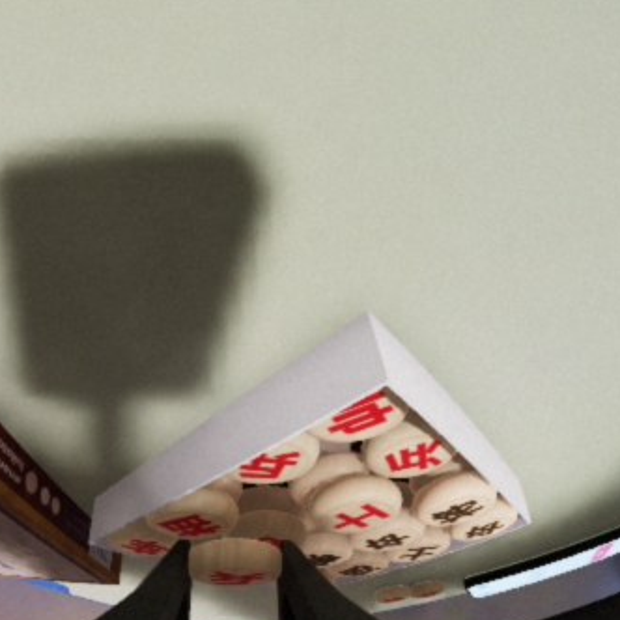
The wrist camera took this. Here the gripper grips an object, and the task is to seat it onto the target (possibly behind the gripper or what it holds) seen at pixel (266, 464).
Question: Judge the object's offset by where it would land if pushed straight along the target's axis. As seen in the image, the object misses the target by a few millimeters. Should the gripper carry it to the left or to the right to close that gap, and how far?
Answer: To the right, 8.4 mm

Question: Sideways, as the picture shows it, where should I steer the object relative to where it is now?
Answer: Further right

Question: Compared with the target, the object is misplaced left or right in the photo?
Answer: Left

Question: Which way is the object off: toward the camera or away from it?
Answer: Away from the camera, 21.1 mm.
